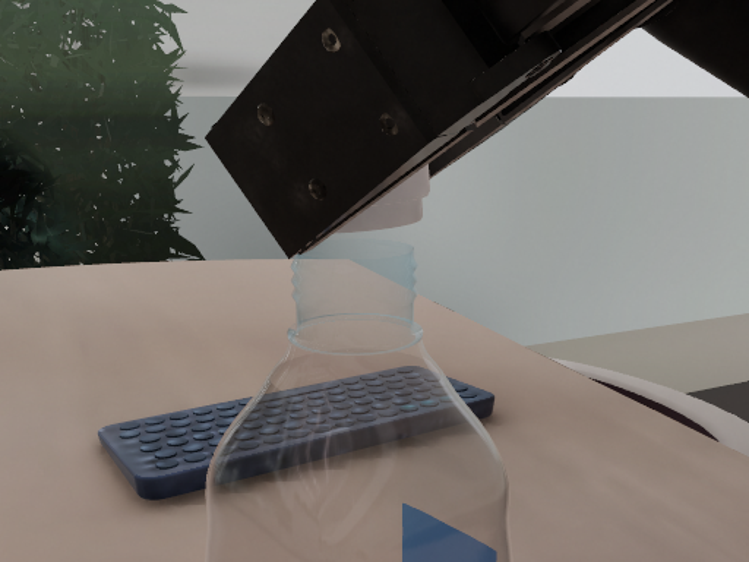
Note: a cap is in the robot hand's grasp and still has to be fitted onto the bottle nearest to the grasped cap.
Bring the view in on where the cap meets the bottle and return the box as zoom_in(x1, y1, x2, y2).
zoom_in(230, 140, 490, 400)
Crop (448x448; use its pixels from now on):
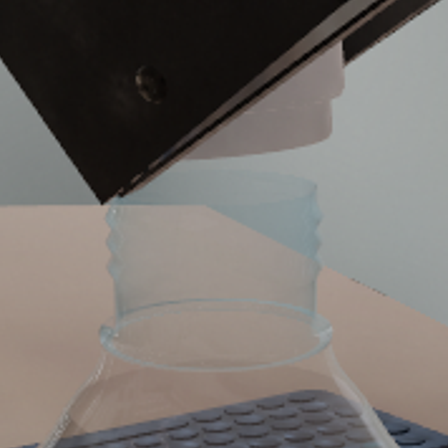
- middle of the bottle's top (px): (214, 204)
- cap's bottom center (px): (205, 142)
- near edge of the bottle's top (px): (215, 226)
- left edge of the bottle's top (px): (104, 205)
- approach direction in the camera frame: [0.01, 0.98, 0.21]
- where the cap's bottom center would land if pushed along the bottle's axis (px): (206, 219)
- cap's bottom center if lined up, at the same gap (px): (214, 131)
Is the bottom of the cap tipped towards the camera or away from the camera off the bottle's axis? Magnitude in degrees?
towards, 1°
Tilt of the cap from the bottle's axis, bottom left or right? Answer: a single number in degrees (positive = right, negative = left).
3
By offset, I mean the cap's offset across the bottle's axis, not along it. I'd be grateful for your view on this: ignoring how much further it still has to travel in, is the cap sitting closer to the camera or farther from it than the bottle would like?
closer
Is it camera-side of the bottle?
Yes.
